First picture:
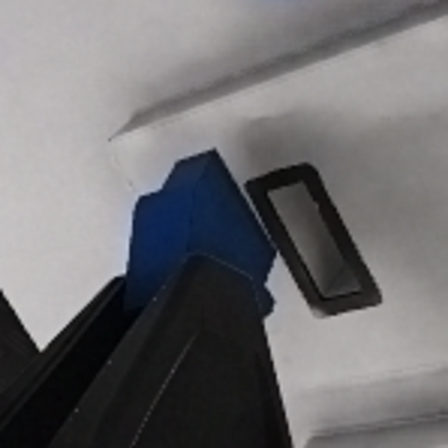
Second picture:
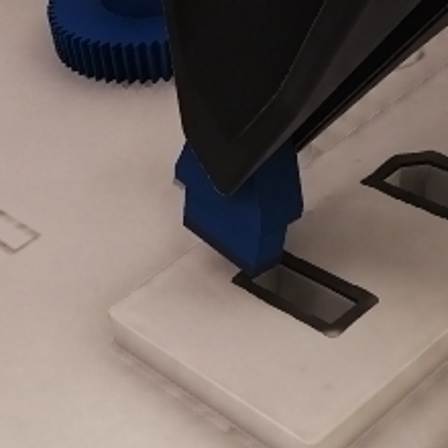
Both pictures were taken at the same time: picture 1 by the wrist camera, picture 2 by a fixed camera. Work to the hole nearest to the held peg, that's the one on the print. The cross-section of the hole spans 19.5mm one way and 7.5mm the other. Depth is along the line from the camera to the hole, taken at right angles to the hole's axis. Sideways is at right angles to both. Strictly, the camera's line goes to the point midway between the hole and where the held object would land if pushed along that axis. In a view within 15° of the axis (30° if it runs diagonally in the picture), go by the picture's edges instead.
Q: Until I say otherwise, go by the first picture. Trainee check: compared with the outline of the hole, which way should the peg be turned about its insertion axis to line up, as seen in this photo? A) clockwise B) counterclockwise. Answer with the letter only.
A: B
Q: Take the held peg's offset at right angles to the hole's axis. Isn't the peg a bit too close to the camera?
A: Yes
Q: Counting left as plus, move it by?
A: -12.7 mm
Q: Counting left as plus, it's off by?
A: 12.7 mm
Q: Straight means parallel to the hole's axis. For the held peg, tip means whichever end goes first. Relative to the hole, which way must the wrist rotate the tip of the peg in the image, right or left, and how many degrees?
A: Right, 11 degrees
